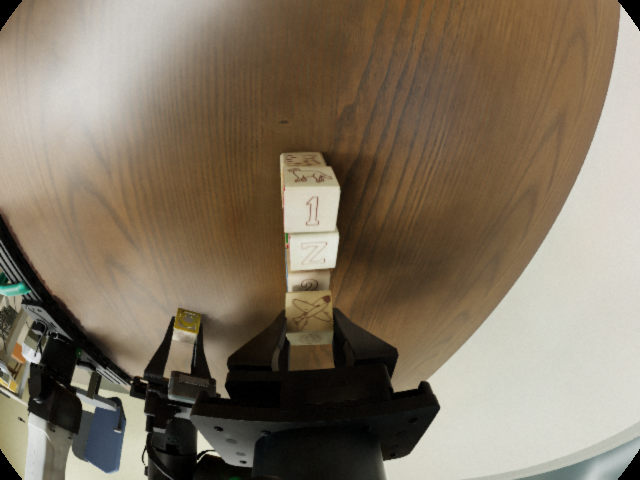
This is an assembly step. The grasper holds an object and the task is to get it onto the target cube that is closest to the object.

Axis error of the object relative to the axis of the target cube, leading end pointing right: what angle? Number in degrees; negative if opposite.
6
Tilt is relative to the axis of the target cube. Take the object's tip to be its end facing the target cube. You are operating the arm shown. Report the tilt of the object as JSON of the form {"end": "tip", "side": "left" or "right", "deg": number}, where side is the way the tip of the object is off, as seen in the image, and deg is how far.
{"end": "tip", "side": "right", "deg": 6}
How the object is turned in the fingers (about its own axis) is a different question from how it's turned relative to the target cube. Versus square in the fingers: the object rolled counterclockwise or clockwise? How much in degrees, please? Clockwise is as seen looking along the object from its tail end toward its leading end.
Counterclockwise, 1°
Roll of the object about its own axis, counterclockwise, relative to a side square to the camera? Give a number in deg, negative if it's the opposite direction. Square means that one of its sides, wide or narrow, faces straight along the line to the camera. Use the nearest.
2
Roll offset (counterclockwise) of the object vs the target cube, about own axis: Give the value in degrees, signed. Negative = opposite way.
5
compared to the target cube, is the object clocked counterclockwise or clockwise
counterclockwise
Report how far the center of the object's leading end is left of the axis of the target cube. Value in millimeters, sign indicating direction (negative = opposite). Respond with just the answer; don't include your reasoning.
0.9
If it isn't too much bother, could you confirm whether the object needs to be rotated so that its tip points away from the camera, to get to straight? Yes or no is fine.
Yes
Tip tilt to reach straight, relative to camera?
10° away from the camera.
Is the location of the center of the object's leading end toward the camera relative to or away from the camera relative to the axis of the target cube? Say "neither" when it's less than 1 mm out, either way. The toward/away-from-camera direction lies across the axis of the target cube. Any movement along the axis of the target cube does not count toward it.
Away
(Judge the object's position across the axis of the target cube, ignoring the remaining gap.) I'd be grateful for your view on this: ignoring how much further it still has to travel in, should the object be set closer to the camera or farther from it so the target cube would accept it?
closer
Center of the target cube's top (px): x=308, y=289
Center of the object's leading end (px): x=309, y=299
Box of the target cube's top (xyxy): [287, 274, 331, 302]
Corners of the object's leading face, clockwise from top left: x=285, y=290, x=330, y=289, x=329, y=307, x=290, y=309
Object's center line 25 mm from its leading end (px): x=310, y=332
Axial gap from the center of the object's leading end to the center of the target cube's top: 5.2 mm
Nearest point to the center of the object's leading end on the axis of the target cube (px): x=309, y=294
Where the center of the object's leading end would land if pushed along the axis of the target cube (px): x=308, y=294
